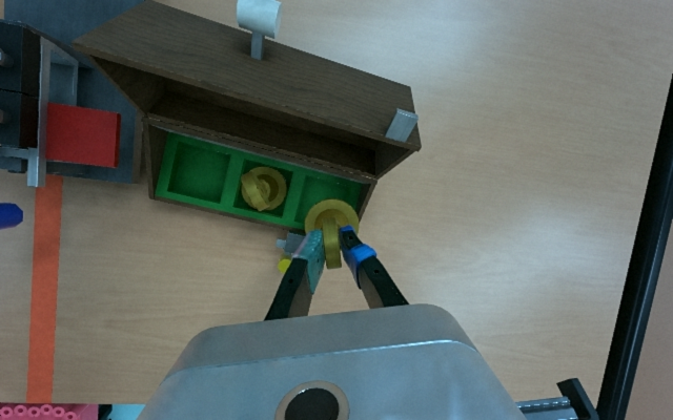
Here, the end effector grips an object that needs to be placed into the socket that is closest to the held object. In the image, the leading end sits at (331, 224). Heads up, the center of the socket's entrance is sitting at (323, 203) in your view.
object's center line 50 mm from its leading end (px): (331, 239)
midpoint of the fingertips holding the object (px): (330, 230)
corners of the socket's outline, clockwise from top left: (305, 174), (352, 186), (340, 232), (293, 221)
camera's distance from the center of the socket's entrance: 25.8 cm
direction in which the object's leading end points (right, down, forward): [-0.02, -0.12, 0.99]
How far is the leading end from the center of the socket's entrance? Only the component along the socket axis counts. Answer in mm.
Hard to tell when looking along the axis: roughly 38 to 65 mm. A side view would settle it.
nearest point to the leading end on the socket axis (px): (328, 209)
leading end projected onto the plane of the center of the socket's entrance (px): (325, 216)
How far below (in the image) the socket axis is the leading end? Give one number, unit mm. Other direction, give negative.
11.8
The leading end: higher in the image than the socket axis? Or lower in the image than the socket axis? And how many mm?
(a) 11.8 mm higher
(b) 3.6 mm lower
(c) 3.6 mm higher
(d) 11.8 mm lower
d
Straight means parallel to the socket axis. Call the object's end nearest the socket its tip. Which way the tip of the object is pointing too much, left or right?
It points too much to the right.
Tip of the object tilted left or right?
Right
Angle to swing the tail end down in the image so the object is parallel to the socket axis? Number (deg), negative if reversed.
-0.6
